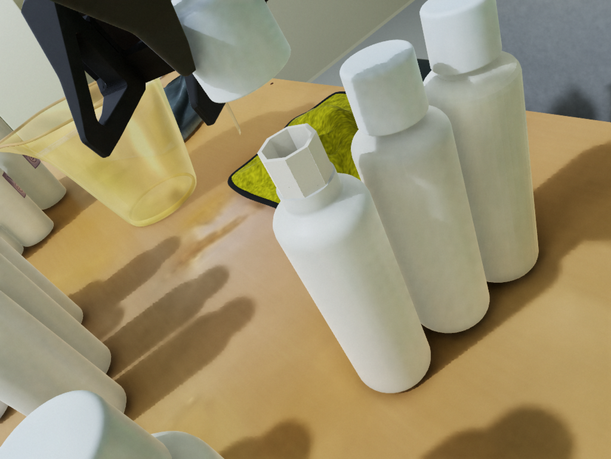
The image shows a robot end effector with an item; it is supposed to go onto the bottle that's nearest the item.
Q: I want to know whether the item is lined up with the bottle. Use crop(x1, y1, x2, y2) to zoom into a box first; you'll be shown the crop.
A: crop(120, 0, 400, 280)
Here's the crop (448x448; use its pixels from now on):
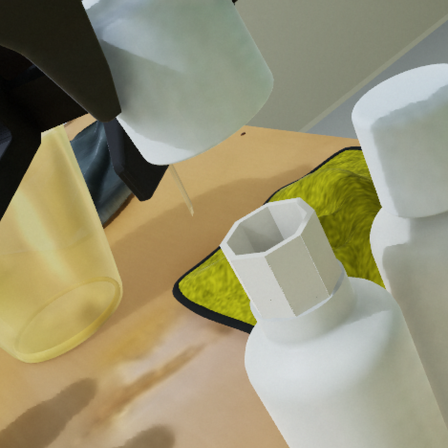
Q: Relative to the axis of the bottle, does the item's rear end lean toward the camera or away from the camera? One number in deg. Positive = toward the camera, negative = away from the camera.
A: 2
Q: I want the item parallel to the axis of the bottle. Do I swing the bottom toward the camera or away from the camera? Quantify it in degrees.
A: Toward, 2 deg
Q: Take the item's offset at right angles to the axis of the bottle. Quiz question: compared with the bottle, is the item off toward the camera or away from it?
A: Toward it
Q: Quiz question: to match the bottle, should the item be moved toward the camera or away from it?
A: Away from it
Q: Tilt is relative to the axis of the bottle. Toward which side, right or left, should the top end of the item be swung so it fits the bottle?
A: right
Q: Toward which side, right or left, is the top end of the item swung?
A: left
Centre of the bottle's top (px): (266, 227)
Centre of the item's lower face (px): (208, 117)
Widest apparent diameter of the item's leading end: 152 px
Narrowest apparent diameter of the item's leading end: 55 px
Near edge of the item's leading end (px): (221, 143)
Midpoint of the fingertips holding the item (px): (152, 34)
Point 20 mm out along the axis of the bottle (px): (221, 135)
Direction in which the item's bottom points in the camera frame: [0.45, 0.63, 0.63]
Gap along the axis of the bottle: 25.8 mm
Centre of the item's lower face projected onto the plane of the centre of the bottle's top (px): (269, 241)
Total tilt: 6 deg
